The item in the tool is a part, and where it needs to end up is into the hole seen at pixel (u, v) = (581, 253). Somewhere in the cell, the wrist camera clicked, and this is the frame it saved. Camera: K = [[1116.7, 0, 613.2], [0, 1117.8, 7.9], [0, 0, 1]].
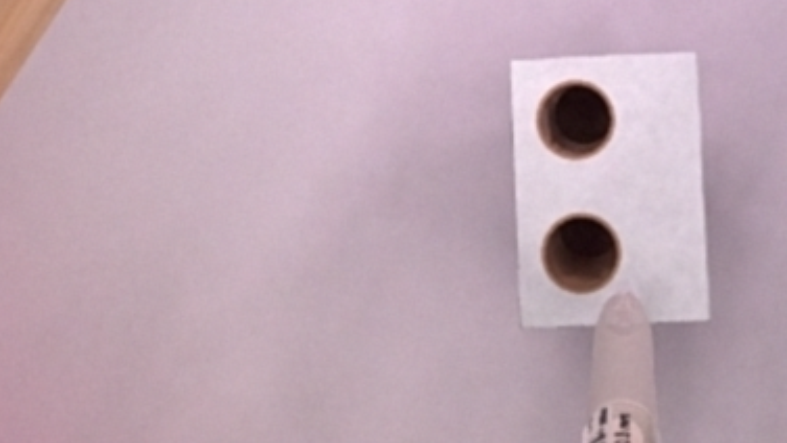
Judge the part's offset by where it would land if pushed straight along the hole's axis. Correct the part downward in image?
No
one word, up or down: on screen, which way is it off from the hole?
down
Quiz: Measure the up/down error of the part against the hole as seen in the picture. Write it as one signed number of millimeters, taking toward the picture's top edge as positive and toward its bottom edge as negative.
-5.7 mm
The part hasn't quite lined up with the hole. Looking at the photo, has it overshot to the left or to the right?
It has overshot to the right.
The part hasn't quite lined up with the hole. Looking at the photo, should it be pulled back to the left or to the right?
It should be pulled back to the left.
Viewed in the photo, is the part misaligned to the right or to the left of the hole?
Right
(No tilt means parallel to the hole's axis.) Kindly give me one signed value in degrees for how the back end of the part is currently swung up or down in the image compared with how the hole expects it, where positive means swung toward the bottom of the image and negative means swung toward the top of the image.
+10°
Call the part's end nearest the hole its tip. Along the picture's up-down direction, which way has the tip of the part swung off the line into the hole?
Upward
